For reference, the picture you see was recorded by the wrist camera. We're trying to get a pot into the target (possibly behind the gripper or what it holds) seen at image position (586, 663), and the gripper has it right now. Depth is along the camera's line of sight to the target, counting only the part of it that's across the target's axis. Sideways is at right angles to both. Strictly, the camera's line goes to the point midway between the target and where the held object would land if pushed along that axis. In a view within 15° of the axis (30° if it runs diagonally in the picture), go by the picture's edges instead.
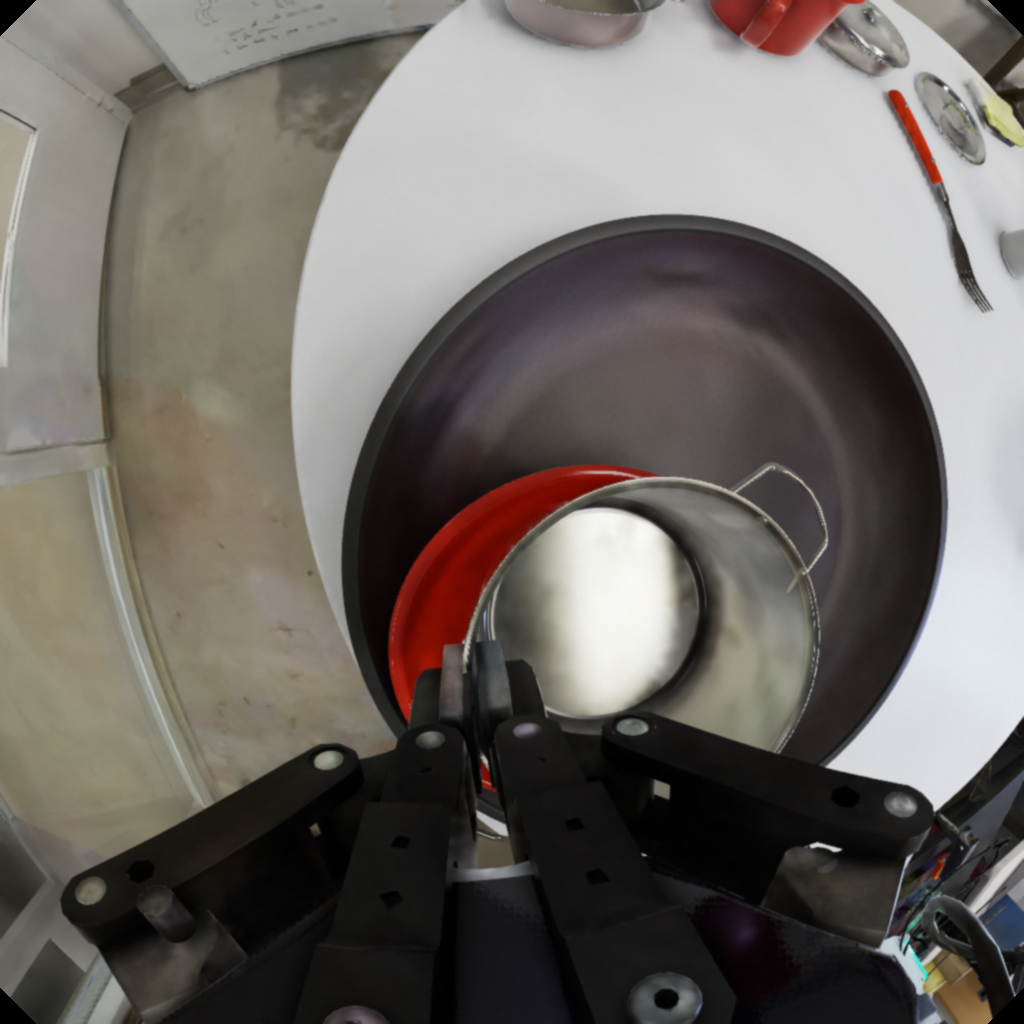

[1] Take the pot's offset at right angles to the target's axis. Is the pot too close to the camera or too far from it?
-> Too close

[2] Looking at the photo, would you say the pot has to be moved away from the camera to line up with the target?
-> Yes

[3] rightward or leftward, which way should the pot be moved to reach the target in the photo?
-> leftward

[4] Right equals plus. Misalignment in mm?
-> 12.1 mm

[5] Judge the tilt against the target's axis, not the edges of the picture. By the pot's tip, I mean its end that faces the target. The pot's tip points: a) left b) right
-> a

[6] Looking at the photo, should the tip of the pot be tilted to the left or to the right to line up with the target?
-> To the right.

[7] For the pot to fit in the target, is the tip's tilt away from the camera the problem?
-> Yes

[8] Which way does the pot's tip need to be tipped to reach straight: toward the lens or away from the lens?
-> Toward the lens, by 10°.
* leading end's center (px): (599, 618)
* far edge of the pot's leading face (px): (643, 709)
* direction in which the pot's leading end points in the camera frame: [-0.04, 0.00, 1.00]
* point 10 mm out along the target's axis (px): (591, 675)
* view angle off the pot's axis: 18°
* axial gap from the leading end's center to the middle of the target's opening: 11.7 mm
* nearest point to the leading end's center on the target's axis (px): (592, 677)
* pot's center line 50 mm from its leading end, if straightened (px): (638, 687)
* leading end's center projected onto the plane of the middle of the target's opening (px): (593, 606)
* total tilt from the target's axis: 11°
